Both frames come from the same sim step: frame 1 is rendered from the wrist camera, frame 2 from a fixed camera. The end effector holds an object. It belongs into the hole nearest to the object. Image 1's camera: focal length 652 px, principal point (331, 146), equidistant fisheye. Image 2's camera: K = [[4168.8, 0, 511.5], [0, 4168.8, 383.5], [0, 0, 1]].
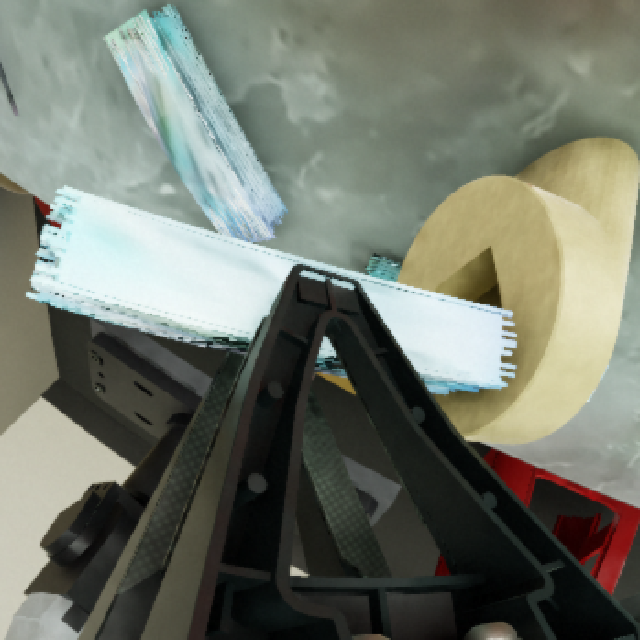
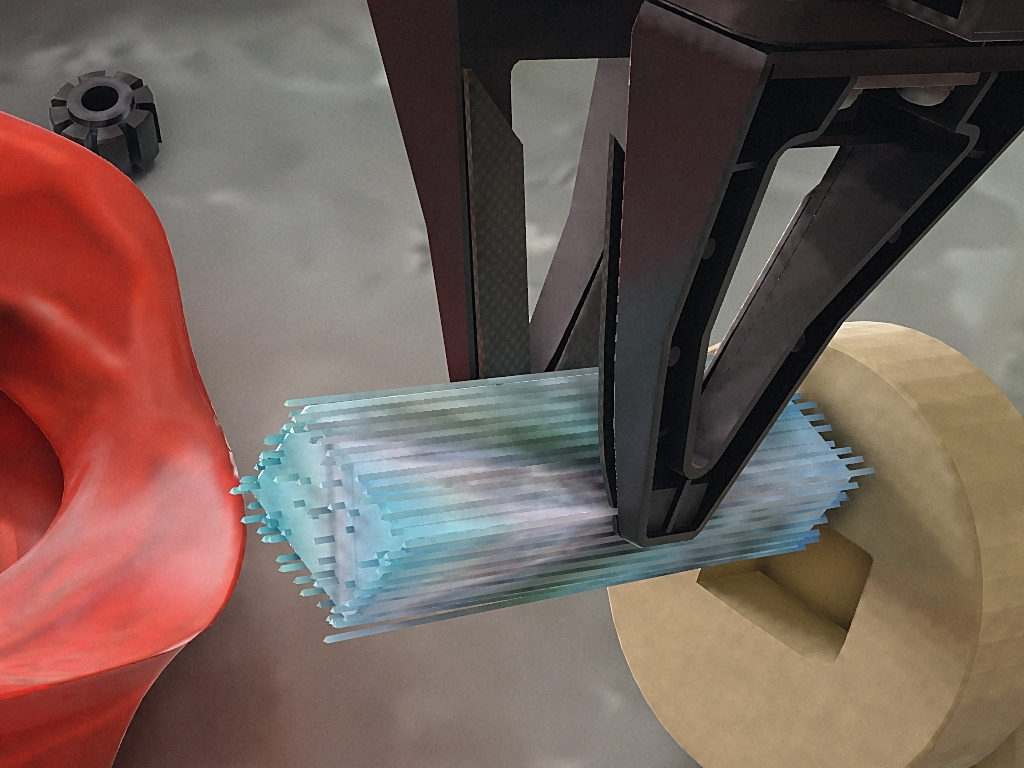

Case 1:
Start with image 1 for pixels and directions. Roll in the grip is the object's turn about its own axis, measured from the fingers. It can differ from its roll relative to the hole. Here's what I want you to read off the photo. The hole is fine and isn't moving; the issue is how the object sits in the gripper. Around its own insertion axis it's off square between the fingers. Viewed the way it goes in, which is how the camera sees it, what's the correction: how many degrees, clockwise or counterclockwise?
23 degrees counterclockwise
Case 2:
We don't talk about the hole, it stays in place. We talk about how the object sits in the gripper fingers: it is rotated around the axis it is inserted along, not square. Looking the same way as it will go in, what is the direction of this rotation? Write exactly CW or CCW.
CW
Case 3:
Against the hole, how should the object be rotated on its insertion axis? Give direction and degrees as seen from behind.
Anticlockwise 18°
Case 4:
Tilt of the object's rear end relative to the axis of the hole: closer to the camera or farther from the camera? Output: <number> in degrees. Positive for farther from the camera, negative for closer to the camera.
0
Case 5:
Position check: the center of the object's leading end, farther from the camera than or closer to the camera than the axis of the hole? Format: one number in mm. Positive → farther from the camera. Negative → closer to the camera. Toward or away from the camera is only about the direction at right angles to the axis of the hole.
-13.5
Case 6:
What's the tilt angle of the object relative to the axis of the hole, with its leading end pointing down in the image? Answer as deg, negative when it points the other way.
-1
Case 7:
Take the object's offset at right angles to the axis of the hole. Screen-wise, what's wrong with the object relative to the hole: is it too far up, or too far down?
It's too far down on the screen.
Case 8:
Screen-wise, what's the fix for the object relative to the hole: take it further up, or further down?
Take it further up on the screen.
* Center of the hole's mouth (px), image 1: (462, 303)
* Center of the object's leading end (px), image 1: (479, 356)
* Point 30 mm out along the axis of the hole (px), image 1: (361, 276)
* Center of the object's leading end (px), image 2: (792, 449)
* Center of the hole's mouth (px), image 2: (784, 570)
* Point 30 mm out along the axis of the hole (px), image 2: (648, 594)
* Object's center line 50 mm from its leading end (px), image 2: (562, 482)
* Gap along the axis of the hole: 1.3 mm
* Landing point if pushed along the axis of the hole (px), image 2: (798, 449)
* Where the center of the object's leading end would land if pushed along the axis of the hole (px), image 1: (483, 357)
